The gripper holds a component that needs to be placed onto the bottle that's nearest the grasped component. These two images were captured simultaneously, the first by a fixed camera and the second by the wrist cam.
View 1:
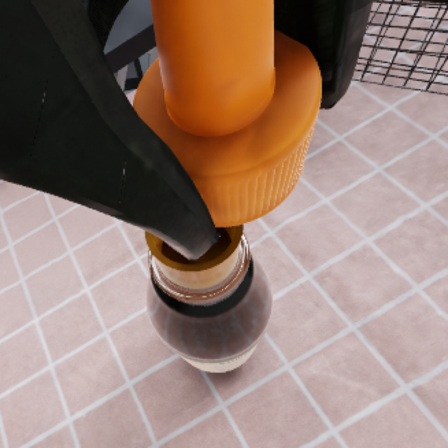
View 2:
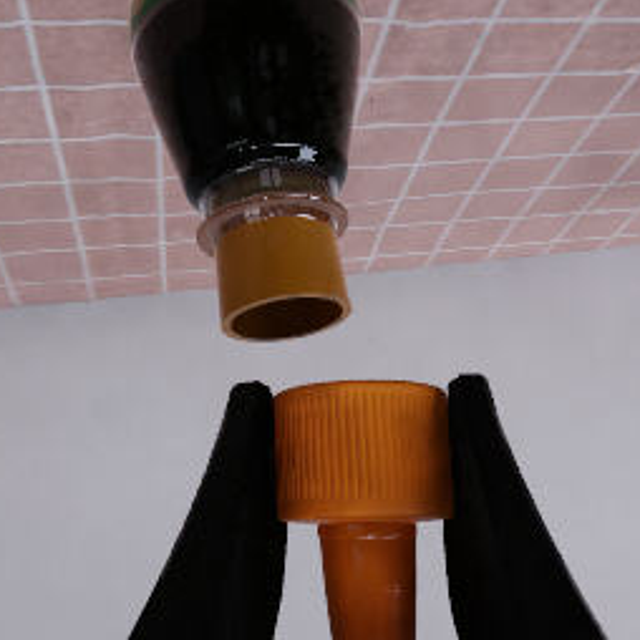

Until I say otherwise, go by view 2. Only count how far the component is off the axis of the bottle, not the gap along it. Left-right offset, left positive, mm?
-10.9 mm
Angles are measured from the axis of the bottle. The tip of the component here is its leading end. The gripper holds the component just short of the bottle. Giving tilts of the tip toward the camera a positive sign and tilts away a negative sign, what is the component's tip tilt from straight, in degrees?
+3°
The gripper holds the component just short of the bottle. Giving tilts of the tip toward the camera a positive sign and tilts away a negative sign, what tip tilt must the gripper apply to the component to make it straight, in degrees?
-3°
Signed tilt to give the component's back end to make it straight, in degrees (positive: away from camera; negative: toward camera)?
-3°
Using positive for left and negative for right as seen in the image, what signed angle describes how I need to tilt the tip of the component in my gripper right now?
8°
